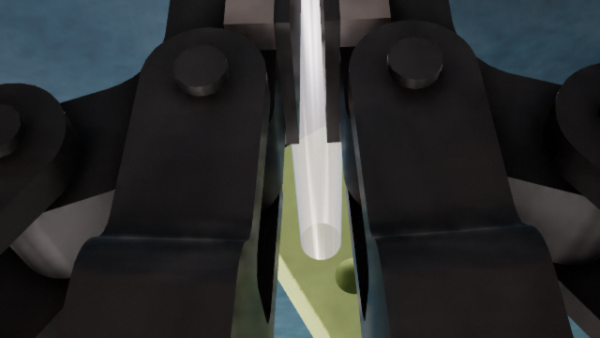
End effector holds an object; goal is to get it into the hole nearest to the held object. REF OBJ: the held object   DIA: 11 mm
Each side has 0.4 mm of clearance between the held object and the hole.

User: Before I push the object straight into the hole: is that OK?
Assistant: Not yet. Swing the object's tail end 3° left, pivoting on its leading end. Move the object 8.4 mm right. Then slide it straight in.
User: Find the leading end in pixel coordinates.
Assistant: (321,241)
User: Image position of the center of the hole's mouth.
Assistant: (354,275)
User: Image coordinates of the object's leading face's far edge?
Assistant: (318,223)
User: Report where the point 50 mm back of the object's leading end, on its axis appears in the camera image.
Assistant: (316,139)
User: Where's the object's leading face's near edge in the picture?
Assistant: (323,259)
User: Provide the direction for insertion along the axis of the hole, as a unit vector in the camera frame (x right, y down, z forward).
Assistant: [0.10, 0.52, 0.85]
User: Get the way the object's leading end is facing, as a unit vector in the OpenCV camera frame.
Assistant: [0.04, 0.52, 0.85]
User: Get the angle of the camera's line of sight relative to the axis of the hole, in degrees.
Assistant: 23°
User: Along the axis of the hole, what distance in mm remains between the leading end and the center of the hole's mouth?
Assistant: 26.7 mm
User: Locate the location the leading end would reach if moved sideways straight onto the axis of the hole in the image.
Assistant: (351,236)
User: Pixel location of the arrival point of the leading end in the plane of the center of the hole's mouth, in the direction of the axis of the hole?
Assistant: (327,279)
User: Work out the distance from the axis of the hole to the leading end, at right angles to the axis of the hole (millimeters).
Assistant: 8.4 mm
